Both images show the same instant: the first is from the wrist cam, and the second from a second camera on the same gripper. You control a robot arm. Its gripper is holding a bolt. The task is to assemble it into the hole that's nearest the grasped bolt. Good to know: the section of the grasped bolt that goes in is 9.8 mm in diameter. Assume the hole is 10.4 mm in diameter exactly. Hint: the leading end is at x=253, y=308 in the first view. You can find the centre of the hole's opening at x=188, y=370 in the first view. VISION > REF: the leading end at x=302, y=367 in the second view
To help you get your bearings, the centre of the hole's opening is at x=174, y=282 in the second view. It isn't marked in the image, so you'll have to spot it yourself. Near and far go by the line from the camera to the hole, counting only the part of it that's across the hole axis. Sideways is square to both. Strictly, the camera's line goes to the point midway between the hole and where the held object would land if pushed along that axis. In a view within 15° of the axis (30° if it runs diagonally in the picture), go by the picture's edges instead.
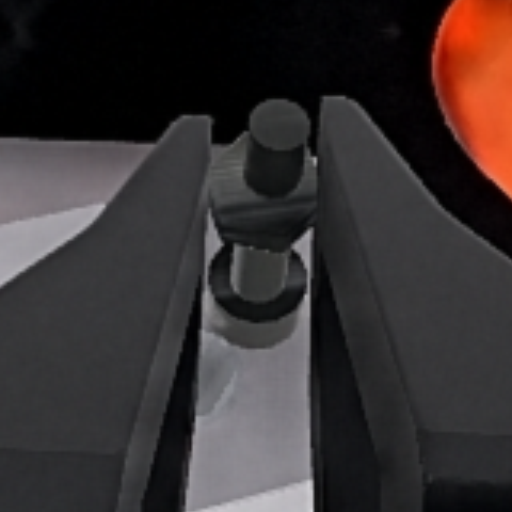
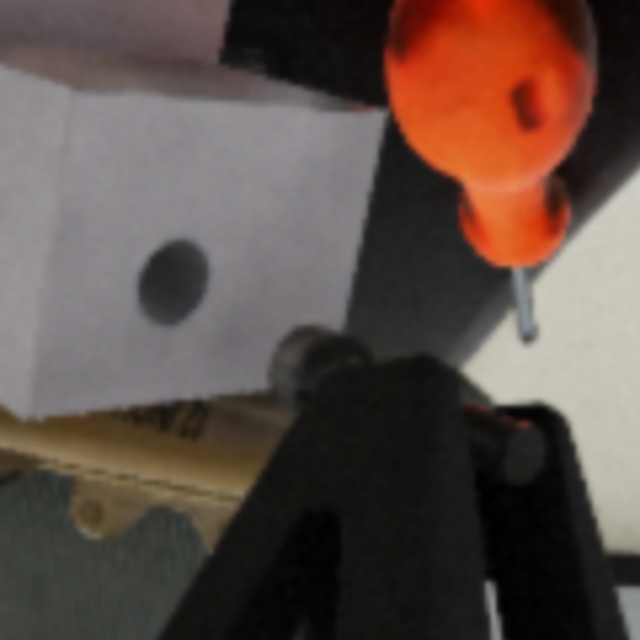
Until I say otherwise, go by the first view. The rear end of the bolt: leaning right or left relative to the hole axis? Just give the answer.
left

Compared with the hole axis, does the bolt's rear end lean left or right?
left

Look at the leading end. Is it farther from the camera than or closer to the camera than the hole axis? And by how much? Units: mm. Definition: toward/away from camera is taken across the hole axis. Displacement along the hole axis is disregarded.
1.4 mm closer

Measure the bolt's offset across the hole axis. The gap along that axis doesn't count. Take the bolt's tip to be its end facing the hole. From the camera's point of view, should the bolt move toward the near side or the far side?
Toward the far side.
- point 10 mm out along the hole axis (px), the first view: x=210, y=331
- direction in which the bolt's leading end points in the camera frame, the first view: [-0.08, 0.66, 0.75]
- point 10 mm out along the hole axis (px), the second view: x=231, y=309
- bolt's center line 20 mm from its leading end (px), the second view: x=428, y=417
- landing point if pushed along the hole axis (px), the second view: x=175, y=306
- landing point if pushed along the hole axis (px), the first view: x=204, y=394
